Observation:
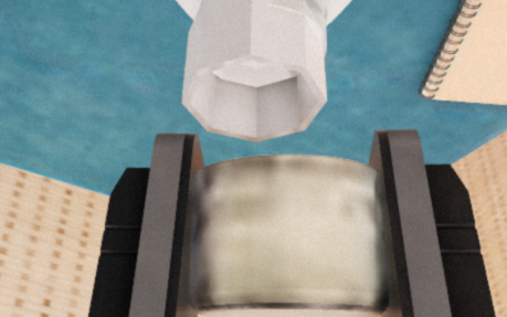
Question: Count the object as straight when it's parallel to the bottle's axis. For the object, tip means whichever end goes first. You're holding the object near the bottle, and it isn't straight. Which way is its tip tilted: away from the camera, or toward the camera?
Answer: toward
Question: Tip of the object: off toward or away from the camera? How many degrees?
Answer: Toward, 16°
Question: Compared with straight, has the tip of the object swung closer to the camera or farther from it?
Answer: closer
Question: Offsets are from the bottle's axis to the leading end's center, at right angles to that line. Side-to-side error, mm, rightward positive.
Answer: 5.4 mm
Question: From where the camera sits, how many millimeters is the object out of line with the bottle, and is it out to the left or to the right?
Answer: 5.4 mm, to the right
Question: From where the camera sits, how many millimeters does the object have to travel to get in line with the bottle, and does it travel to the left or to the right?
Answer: 5.4 mm, to the left
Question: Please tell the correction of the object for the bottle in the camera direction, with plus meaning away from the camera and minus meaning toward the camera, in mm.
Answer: -2.9 mm
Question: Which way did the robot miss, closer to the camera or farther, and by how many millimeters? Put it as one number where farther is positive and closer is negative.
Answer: +2.9 mm
